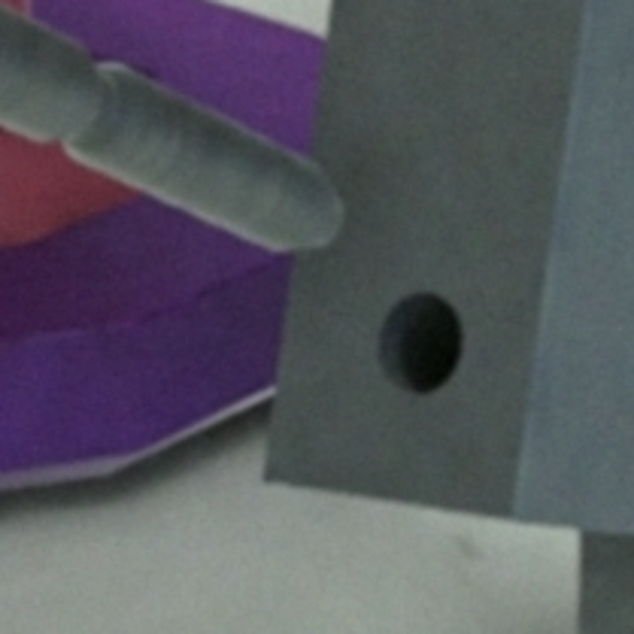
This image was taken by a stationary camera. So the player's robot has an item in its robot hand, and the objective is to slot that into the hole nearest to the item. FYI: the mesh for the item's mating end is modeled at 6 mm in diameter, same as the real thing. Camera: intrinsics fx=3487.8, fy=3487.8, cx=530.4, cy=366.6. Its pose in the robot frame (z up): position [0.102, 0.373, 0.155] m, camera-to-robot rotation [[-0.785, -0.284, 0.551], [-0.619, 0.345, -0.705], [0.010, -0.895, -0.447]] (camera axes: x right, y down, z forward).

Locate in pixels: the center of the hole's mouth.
(420, 343)
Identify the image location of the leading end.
(322, 220)
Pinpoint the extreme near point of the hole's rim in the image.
(461, 351)
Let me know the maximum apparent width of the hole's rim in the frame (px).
103
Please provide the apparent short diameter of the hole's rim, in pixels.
83
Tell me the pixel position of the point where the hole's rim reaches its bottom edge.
(410, 393)
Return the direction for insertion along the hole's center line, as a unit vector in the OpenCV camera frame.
[0.55, 0.09, 0.83]
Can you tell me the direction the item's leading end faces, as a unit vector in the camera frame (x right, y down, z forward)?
[0.46, 0.21, 0.86]
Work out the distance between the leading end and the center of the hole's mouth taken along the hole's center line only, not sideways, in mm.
17.9
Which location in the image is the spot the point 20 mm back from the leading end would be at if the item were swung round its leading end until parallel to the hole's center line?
(116, 176)
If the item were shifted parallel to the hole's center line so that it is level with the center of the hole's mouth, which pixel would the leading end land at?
(481, 255)
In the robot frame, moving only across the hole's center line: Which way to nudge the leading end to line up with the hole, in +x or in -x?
+x
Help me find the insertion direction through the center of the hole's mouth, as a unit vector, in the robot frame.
[0.00, -0.89, -0.45]
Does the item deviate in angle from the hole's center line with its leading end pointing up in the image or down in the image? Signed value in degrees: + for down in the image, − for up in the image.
+7.7
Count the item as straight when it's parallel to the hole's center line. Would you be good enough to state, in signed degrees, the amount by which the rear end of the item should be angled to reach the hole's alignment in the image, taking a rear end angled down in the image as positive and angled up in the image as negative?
+7.7°
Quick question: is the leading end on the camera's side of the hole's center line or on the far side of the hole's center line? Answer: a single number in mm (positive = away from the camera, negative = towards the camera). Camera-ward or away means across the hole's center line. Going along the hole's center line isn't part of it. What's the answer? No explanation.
-3.6
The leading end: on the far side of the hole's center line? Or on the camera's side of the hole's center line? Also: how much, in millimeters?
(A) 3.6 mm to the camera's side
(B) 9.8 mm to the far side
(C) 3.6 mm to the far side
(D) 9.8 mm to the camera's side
A
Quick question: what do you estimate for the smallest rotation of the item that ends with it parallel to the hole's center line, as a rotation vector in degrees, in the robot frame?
[-8, 1, -3]
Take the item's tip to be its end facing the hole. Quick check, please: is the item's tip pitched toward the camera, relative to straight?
No
